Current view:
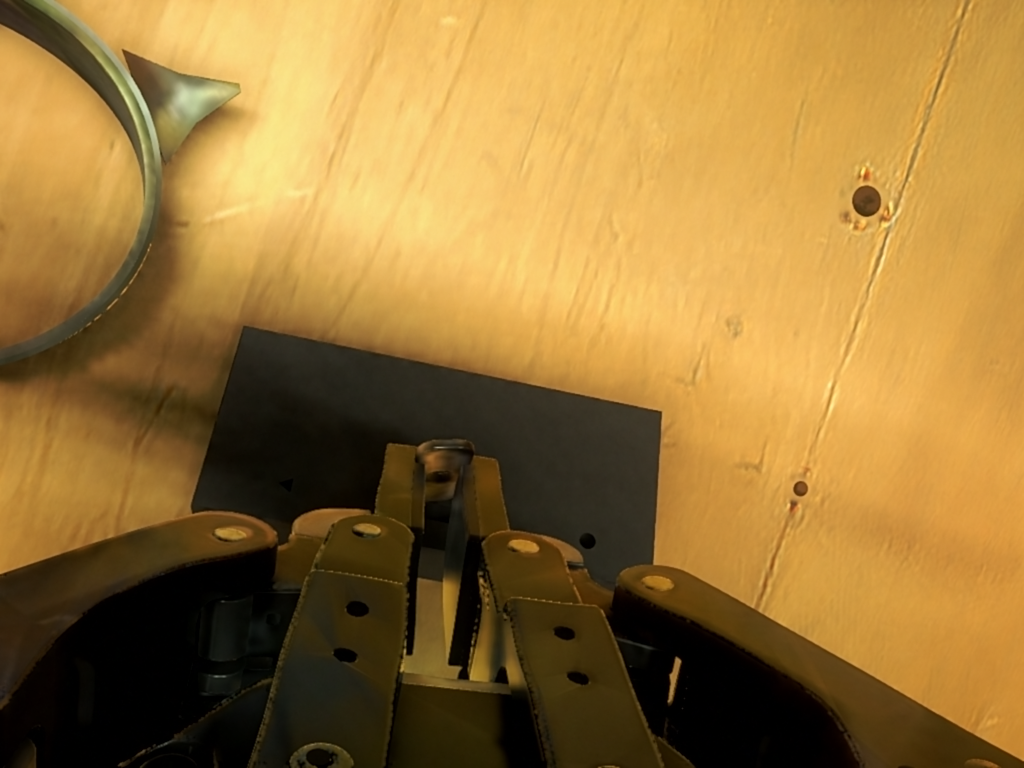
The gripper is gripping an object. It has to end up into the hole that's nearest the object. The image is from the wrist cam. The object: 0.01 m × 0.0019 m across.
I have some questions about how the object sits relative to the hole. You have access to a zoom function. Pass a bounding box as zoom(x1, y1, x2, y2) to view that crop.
zoom(340, 400, 510, 570)
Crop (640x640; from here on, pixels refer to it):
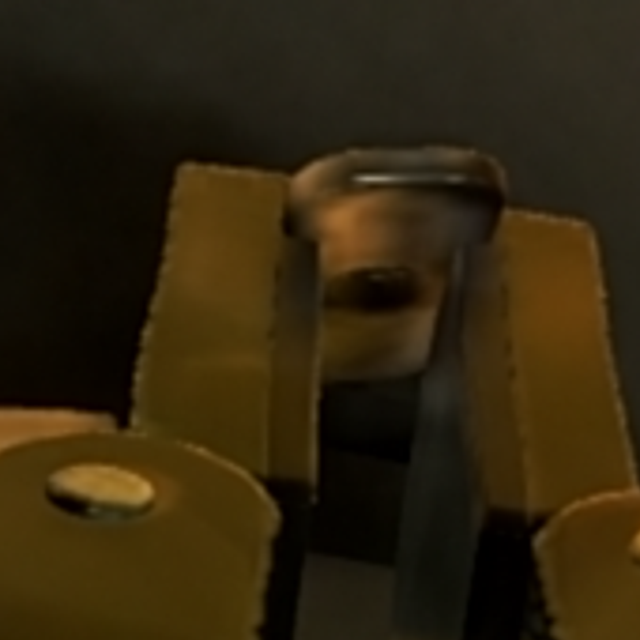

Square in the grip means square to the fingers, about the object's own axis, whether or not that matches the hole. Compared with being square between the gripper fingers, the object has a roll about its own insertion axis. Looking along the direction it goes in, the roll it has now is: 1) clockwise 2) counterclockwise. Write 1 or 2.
2

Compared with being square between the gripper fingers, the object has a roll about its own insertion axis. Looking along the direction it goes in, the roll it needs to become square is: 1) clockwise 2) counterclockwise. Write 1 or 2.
1

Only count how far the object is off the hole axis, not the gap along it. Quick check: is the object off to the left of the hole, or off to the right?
It's off to the left.

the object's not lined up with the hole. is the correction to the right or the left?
to the right

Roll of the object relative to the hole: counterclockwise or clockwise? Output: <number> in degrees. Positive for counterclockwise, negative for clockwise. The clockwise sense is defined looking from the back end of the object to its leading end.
13

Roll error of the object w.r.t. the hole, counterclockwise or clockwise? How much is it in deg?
Counterclockwise, 13°

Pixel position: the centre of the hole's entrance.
[377, 426]

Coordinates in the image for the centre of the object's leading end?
[342, 366]

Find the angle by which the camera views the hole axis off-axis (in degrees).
21°

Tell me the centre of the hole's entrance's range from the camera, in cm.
20.0 cm

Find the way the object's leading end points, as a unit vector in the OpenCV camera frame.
[-0.19, 0.45, 0.87]

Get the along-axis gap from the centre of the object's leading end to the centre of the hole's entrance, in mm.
7 mm

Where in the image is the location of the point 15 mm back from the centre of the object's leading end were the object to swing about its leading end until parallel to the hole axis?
[382, 255]

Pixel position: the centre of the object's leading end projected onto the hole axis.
[394, 382]

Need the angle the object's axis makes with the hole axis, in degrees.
0°
